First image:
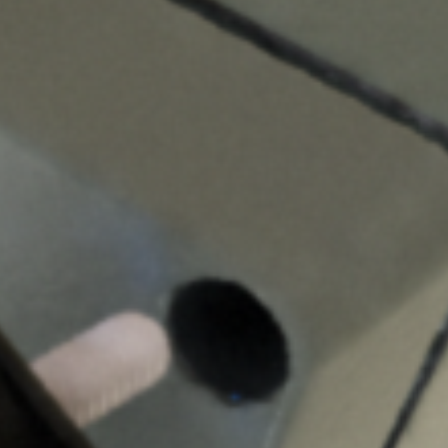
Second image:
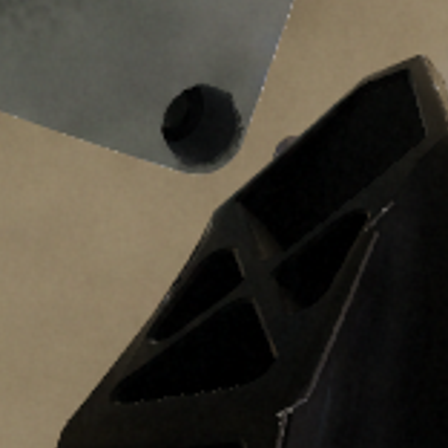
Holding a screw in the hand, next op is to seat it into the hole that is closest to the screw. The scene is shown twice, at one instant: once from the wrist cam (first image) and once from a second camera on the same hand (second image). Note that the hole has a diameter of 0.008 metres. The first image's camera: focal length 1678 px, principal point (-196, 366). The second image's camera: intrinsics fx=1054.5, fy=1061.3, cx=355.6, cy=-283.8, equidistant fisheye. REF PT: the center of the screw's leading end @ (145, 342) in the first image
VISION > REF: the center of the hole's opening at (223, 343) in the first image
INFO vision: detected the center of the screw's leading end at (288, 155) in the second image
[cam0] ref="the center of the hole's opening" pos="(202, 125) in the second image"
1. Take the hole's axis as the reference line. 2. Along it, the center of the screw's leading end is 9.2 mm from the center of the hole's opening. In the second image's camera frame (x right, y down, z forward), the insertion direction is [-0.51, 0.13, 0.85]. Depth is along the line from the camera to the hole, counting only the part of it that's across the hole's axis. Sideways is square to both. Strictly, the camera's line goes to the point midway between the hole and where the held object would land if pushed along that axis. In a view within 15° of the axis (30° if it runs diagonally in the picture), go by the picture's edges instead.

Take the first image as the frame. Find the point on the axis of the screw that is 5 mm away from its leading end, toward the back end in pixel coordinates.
(84, 378)
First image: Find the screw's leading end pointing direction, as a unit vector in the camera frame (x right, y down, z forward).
[0.74, -0.38, 0.55]
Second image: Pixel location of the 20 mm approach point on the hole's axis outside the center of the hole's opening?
(293, 175)
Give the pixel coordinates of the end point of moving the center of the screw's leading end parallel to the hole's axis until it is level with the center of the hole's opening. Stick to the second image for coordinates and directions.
(248, 134)
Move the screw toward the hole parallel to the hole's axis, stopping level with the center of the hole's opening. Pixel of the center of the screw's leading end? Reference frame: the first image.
(240, 271)
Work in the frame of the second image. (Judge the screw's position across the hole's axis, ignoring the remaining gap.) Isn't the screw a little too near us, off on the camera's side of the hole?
No
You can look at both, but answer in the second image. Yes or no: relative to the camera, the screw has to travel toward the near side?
Yes
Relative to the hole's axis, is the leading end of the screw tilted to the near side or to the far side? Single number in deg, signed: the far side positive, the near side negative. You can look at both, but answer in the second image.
-1
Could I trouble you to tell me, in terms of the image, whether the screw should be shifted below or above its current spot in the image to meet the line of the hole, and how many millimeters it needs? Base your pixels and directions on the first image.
Below, 2.7 mm
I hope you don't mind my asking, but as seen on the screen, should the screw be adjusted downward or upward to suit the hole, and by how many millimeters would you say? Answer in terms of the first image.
Downward, 2.7 mm
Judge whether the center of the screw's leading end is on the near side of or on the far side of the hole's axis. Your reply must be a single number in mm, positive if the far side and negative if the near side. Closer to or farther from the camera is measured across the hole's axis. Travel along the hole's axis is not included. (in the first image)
-4.5
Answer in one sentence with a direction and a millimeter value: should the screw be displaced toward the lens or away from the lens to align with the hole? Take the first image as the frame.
It should be displaced 4.5 mm away from the lens.
